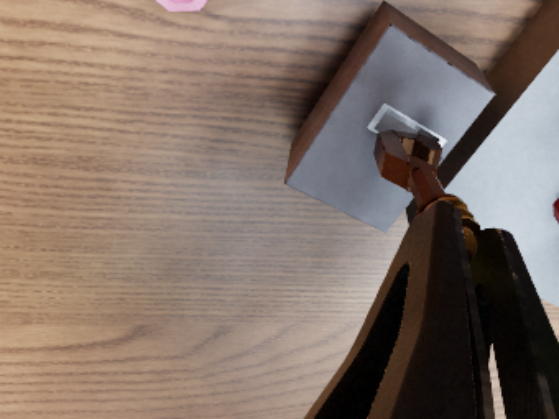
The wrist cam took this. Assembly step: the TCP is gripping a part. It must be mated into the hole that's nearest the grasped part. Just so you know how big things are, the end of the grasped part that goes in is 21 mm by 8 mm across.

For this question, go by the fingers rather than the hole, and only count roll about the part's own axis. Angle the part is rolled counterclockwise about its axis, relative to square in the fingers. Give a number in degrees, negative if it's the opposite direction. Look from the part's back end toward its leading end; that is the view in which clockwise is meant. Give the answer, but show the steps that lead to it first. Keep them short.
Across its leading end, its midline runs from (383, 139) to (422, 145)
Square in the fingers, that would run from (385, 135) to (421, 150)
So it's rolled about 15° counterclockwise
So: 15
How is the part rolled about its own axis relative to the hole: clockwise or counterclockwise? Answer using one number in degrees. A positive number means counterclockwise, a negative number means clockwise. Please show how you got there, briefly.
Across its leading end, its midline runs from (383, 139) to (422, 145)
Matched to the hole, that would run from (386, 133) to (420, 152)
So it's rolled about 22° counterclockwise
So: 22
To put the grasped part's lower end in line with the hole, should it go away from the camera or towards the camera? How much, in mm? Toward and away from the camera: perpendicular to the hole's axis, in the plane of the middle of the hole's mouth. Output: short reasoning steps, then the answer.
Leading end at (403, 142), hole at (407, 134)
Gap along the axis ≈ 1.4 mm
Pushed straight in, it lands at (403, 140)
Its miss has a component of 5.6 px away from the camera
Scale that way ≈ 2.58 px/mm
Offset = 5.6 / 2.58 = 2.2 mm
So: towards, 2.2 mm
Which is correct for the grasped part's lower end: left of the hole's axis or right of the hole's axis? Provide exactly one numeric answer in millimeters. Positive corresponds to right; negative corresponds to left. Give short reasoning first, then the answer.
Leading end at (403, 142), hole at (407, 134)
Gap along the axis ≈ 1.4 mm
Pushed straight in, it lands at (403, 140)
Its miss has a component of 5.8 px left
Scale that way ≈ 2.89 px/mm
Offset = 5.8 / 2.89 = 2.0 mm
So: -2.0
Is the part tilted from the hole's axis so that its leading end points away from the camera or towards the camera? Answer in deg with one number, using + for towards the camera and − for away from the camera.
-6
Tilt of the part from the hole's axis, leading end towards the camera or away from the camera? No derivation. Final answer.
away
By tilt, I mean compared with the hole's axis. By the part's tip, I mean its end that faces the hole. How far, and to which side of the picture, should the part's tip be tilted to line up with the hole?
5° to the right
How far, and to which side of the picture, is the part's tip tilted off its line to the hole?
5° to the left
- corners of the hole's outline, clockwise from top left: (388, 108), (440, 139), (425, 158), (373, 128)
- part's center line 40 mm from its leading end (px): (427, 191)
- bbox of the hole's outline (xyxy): [373, 108, 440, 158]
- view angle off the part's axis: 22°
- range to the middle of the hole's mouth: 18.4 cm
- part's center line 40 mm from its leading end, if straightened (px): (417, 207)
